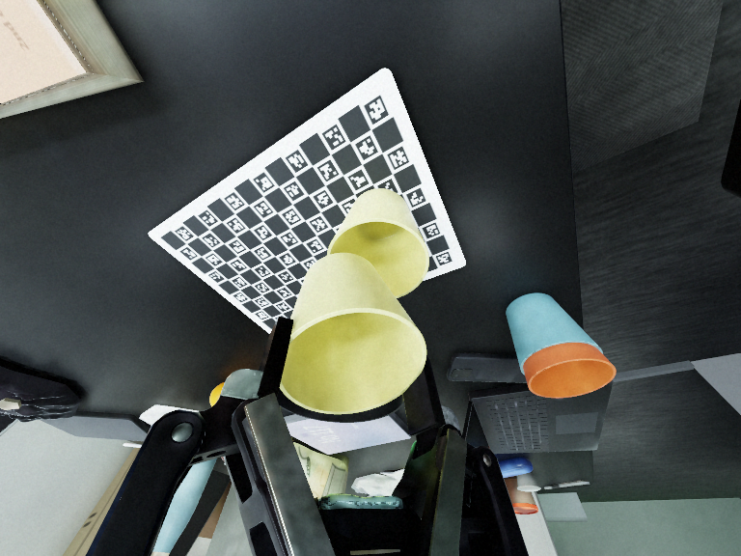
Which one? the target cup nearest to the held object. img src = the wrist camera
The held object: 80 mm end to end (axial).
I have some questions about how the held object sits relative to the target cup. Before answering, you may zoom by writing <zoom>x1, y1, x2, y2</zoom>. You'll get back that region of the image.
<zoom>210, 120, 490, 400</zoom>
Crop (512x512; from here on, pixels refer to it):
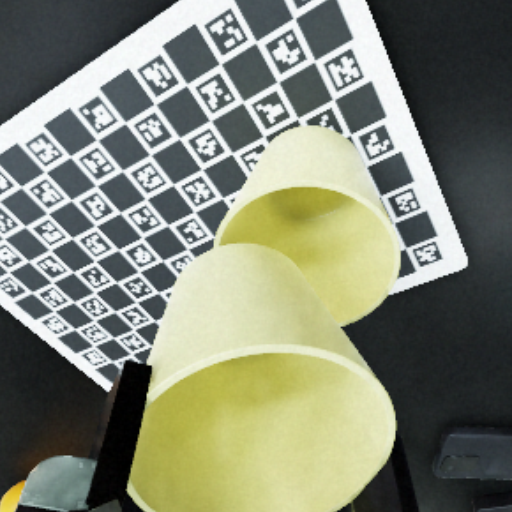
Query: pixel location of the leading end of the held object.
[241, 303]
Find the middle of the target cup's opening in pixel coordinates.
[305, 265]
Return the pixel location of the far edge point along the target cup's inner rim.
[294, 327]
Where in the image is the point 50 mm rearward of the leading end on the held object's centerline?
[252, 383]
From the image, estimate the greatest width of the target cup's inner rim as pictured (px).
176 px
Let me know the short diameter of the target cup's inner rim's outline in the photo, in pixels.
140 px
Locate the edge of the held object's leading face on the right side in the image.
[306, 304]
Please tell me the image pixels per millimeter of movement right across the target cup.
2.4
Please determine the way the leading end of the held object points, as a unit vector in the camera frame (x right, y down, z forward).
[-0.17, -0.51, 0.84]
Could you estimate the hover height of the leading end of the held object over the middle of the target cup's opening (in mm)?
8.9 mm
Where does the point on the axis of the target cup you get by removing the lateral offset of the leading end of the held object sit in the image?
[305, 279]
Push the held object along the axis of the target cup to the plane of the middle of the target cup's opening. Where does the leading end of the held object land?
[243, 289]
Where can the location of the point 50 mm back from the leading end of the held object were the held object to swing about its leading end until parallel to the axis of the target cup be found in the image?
[221, 400]
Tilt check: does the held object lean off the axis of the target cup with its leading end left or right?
Left
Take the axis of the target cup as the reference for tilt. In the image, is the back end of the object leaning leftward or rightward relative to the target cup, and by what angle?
Rightward, 12°
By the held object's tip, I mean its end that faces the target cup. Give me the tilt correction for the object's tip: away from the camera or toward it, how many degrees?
Toward the camera, 11°
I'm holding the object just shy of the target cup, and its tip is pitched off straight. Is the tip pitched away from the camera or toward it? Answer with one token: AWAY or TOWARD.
AWAY
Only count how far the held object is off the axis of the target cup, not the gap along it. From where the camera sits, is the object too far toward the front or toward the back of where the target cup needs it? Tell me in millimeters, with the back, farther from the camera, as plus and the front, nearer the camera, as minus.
+17.4 mm
